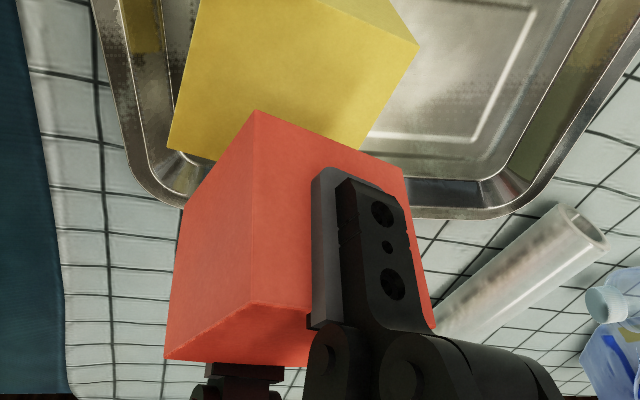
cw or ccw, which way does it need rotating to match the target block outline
ccw
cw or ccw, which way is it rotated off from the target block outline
cw
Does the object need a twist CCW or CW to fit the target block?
It needs a 9.3° twist CCW.
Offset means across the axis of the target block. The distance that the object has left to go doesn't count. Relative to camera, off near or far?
Far
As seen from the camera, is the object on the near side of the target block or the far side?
far
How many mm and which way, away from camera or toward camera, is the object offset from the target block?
12.1 mm away from the camera.
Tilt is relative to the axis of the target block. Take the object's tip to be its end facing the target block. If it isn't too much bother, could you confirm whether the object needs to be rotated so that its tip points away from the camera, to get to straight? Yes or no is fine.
Yes
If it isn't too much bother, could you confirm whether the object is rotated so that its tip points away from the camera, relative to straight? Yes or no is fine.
No
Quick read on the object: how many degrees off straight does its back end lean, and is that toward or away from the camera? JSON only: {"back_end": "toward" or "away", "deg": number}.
{"back_end": "away", "deg": 14.3}
